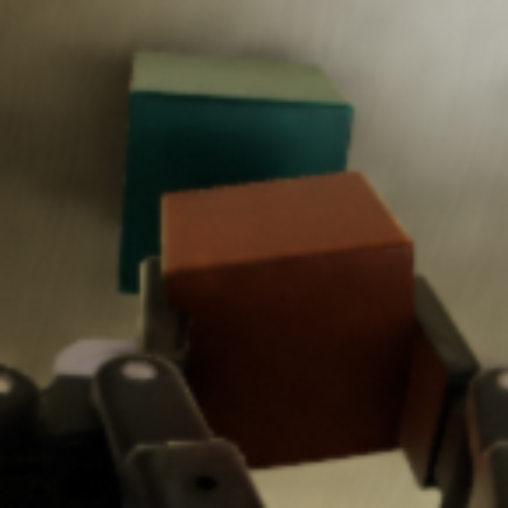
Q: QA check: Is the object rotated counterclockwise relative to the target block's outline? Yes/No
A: Yes

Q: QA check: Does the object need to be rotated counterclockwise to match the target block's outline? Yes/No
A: No

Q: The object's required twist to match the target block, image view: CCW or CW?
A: CW

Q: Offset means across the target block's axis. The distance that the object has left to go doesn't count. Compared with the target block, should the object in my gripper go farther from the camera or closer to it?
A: It should go closer to the camera.

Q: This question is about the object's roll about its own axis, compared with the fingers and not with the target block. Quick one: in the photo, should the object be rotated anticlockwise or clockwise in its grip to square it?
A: It should be rotated clockwise in its grip.

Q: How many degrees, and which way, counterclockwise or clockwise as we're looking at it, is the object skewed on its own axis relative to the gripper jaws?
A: 11 degrees counterclockwise

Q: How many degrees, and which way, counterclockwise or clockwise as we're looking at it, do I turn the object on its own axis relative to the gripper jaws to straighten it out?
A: 11 degrees clockwise

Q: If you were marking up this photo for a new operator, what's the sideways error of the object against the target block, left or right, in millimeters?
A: Right, 4 mm
